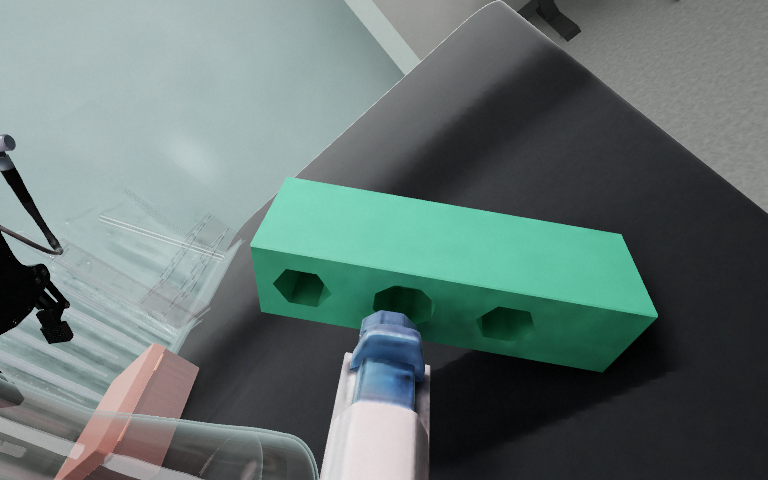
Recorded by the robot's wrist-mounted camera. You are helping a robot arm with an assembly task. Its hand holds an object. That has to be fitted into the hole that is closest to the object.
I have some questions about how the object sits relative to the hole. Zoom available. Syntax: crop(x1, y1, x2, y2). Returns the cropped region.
crop(240, 200, 520, 480)
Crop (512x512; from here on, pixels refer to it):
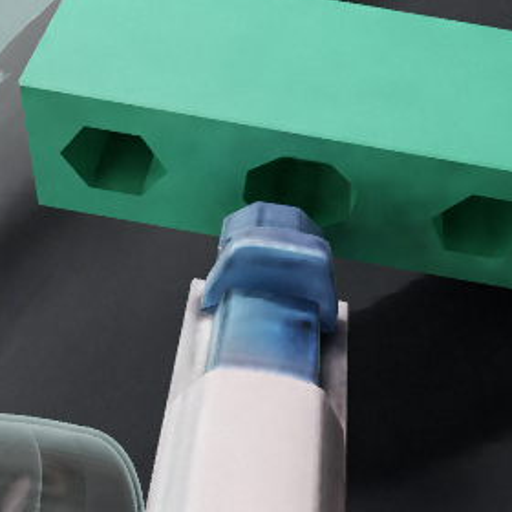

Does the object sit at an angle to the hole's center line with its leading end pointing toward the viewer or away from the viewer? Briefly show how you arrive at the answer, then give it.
If it were straight, the object would be seen about 56° from end-on
It's seen about 49° from end-on
Its back end leans 56 - 49 = 7° toward the viewer, so its leading end points away from the viewer
=> away

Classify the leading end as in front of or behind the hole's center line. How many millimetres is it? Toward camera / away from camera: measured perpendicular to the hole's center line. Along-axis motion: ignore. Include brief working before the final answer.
Leading end at (271, 236), hole at (298, 195)
Gap along the axis ≈ 4.7 mm
Pushed straight in, it lands at (275, 214)
Its miss has a component of 22.3 px away from the viewer
Scale that way ≈ 3.49 px/mm
Offset = 22.3 / 3.49 = 6.4 mm
=> 6.4 mm behind

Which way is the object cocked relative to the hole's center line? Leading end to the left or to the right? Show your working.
Leading end at (271, 236)
30 mm back along its center line: (254, 401)
If it were straight, that would be at (246, 411)
The difference has a component of 6.5 px to the right
At about 7.07 px/mm, that's 6.5 / 7.07 = 0.9 mm
Its back end leans asin(0.9 / 30) = 2° that way, so its leading end points to the left
=> left
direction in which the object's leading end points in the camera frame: [0.09, -0.59, 0.80]
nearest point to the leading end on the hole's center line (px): (296, 217)
